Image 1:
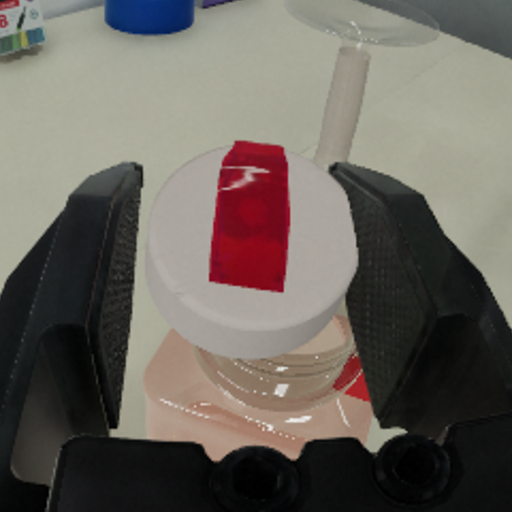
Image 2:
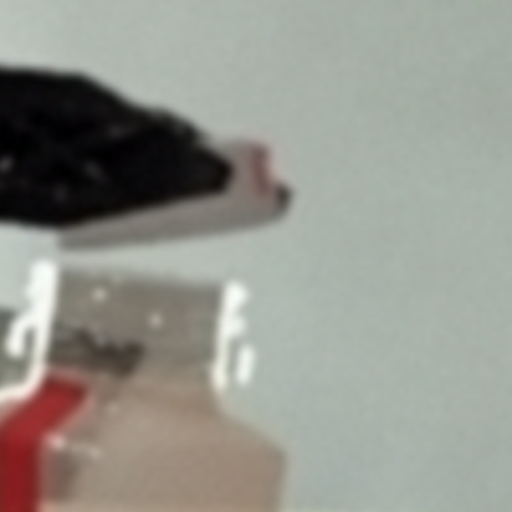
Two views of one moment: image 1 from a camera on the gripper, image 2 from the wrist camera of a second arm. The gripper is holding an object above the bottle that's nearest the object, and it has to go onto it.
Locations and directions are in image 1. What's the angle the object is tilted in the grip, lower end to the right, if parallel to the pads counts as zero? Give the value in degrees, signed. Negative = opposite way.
-1
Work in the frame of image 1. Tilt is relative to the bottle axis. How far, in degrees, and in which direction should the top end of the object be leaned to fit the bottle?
3° to the left
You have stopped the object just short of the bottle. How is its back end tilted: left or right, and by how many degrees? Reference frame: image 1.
Right, 3°
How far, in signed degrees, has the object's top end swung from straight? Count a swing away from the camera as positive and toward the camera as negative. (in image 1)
-17°
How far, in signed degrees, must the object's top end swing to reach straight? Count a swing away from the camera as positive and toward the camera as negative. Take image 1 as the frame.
+17°
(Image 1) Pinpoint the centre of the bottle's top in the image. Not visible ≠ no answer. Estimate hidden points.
(293, 289)
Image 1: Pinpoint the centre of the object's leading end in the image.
(248, 261)
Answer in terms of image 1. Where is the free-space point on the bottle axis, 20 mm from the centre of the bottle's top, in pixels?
(313, 218)
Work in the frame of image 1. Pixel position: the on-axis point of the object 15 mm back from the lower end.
(257, 223)
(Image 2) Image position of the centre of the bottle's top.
(142, 274)
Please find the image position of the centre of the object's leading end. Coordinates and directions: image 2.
(169, 234)
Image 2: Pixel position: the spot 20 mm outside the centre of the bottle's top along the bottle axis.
(157, 166)
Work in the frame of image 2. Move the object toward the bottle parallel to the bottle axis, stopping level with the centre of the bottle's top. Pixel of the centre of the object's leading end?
(163, 274)
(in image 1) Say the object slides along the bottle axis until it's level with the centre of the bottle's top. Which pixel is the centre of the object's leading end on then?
(243, 286)
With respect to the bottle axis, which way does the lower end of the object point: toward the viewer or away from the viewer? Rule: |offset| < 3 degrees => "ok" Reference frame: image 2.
Toward
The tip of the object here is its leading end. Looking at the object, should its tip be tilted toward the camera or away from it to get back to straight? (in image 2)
away
